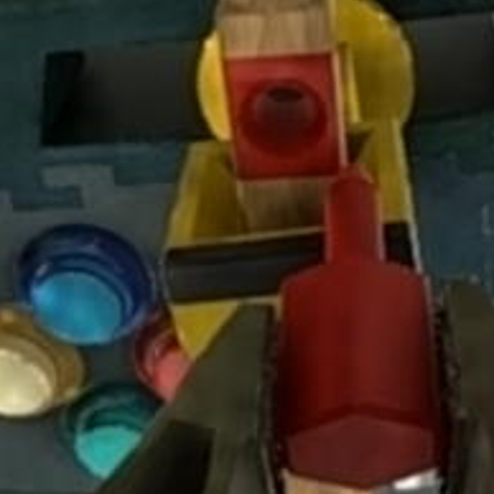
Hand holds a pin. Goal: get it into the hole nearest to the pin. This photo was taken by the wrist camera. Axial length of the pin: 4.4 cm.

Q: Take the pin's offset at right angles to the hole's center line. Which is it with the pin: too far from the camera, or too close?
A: Too far from the camera, 2.0 mm.
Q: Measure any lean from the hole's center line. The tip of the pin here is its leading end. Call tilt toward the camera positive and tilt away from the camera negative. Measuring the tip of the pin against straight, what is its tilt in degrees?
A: +14.8°
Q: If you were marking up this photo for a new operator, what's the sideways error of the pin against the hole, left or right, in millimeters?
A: Right, 9.7 mm
